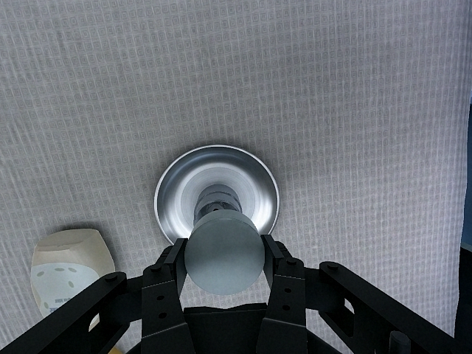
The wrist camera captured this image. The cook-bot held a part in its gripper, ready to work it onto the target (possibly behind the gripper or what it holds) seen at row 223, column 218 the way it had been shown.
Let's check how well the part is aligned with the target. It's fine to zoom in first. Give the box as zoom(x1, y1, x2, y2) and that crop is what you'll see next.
zoom(150, 160, 280, 290)
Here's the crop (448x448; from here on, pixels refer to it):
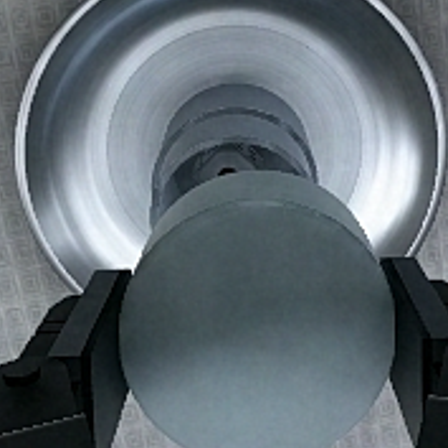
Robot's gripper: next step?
Tilt the part's back end 6 degrees further from the camera, pivoting on its leading end. Move the part 5.0 mm to the left and 0.7 mm further from the camera. Then slide it straight on.
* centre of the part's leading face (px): [258, 287]
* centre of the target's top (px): [235, 217]
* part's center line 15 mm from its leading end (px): [258, 319]
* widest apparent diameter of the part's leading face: 242 px
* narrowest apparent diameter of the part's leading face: 232 px
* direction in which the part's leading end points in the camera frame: [-0.06, -0.10, 0.99]
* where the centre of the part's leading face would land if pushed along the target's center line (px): [254, 214]
